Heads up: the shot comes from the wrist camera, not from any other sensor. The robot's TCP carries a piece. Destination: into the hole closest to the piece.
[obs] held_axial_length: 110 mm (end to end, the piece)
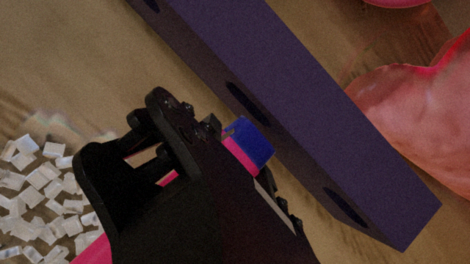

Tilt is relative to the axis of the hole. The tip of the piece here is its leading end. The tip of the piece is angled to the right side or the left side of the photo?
It is angled to the right side.
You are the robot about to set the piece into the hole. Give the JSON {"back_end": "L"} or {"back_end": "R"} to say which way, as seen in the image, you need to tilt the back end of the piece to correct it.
{"back_end": "R"}
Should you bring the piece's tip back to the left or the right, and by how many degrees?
The left, 2°
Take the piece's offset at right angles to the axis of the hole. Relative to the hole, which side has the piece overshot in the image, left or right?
Right
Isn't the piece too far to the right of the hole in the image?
Yes
